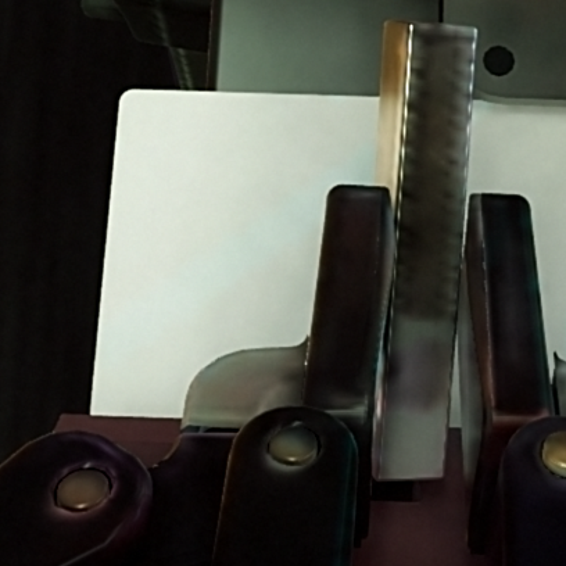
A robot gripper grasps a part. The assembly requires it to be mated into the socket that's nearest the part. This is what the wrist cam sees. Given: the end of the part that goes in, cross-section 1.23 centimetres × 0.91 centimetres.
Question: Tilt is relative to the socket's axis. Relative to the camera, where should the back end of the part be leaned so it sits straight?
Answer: Toward the camera

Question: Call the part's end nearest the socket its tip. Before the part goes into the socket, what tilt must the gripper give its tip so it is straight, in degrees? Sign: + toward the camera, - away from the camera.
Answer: -5°

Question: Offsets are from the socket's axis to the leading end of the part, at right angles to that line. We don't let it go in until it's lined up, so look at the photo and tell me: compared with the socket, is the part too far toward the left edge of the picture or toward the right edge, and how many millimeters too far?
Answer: Toward the right edge, 3.5 mm

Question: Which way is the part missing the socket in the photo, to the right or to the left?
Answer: It's missing it to the right.

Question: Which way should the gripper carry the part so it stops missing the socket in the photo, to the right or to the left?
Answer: It should carry it to the left.

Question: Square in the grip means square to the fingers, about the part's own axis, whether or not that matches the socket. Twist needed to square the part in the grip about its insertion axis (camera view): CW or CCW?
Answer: CW

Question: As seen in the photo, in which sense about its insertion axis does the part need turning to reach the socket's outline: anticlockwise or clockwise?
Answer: clockwise

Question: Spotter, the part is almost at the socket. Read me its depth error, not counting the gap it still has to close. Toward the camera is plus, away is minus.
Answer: +4.8 mm

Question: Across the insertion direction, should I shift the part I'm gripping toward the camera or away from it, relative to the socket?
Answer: I should shift it away from the camera.
